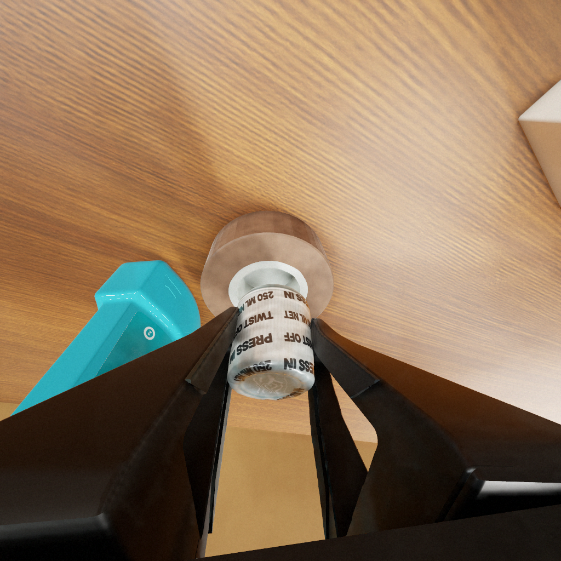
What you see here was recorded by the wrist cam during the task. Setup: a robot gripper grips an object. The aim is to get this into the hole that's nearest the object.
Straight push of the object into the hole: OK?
No. Tilt the object's back end 3° right and 6° to the near side, pivoting on its leading end. Shift the object 2.2 mm left and 5.2 mm to the far side. Then guide it straight in.

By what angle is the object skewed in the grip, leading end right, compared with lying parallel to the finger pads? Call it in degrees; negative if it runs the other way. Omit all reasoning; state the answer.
+1

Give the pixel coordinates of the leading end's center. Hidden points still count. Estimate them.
(273,306)

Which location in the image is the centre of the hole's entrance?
(268,293)

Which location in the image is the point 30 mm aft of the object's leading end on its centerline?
(271,368)

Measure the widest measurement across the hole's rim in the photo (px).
64 px

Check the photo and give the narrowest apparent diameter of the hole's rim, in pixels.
47 px

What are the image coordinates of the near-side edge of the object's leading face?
(272,282)

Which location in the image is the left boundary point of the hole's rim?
(236,294)

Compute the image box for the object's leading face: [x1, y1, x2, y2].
[240, 282, 306, 325]

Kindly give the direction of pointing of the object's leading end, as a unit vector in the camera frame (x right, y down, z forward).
[0.00, -0.70, 0.72]

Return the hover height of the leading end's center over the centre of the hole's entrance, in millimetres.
14.9 mm

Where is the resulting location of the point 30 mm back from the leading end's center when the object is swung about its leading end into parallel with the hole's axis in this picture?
(276,364)

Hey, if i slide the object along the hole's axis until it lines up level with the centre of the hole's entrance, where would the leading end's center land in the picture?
(272,285)
